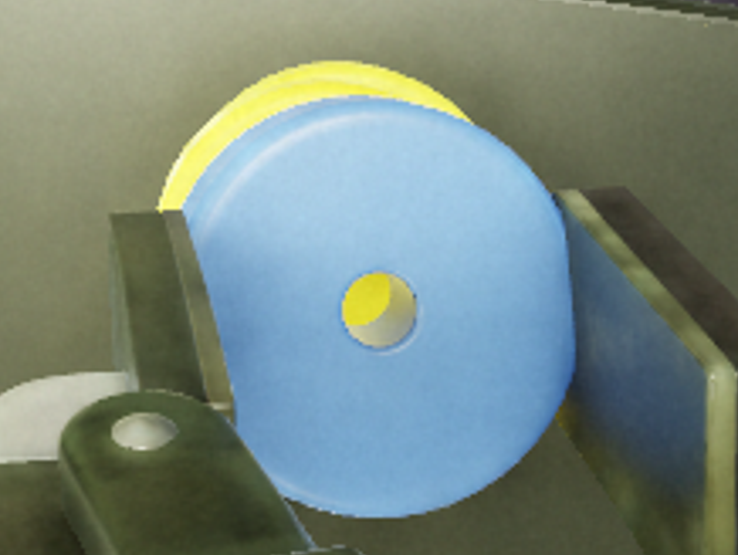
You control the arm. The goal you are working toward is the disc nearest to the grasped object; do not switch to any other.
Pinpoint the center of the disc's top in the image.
(331, 259)
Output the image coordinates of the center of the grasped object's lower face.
(355, 290)
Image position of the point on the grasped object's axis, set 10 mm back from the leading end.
(378, 309)
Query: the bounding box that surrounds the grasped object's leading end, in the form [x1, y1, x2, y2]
[160, 94, 549, 488]
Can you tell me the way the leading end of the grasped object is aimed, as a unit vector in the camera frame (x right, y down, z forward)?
[-0.04, 0.03, 1.00]
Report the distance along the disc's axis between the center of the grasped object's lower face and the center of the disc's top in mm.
Unclear when looking along the axis: roughly 3 to 24 mm. A look from the side would help.
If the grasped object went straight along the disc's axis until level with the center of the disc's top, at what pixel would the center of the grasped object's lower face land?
(334, 258)
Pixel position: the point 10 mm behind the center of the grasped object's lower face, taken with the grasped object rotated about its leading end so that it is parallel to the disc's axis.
(368, 310)
